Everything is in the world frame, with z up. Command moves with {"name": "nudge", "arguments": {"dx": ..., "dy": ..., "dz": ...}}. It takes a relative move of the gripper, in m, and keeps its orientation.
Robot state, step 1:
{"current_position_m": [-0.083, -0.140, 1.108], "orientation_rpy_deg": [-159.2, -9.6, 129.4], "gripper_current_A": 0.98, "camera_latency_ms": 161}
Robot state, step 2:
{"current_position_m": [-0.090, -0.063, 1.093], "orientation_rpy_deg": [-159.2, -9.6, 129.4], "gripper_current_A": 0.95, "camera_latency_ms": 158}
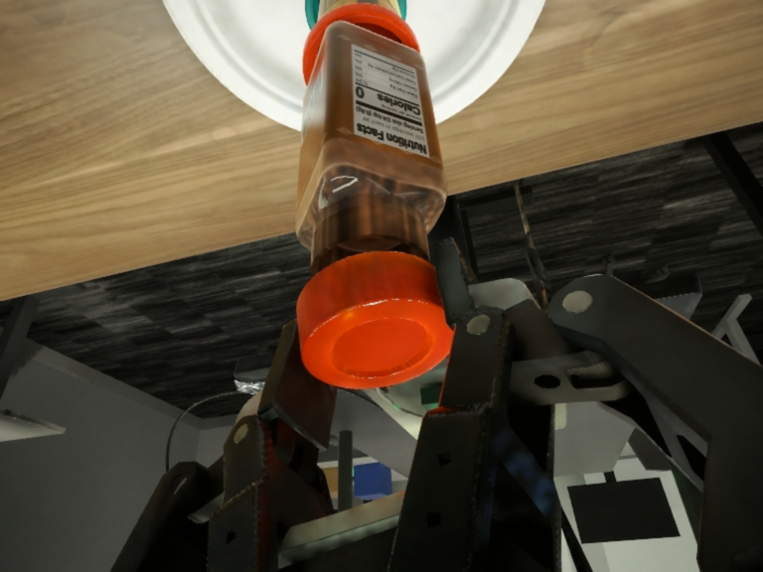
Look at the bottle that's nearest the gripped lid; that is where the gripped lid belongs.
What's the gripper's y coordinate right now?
-0.063
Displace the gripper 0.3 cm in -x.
{"name": "nudge", "arguments": {"dx": -0.003, "dy": 0.000, "dz": 0.000}}
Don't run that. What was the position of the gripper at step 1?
[-0.083, -0.140, 1.108]
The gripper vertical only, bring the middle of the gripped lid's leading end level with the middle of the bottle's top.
{"name": "nudge", "arguments": {"dx": 0.000, "dy": 0.000, "dz": -0.011}}
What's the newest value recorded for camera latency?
158 ms
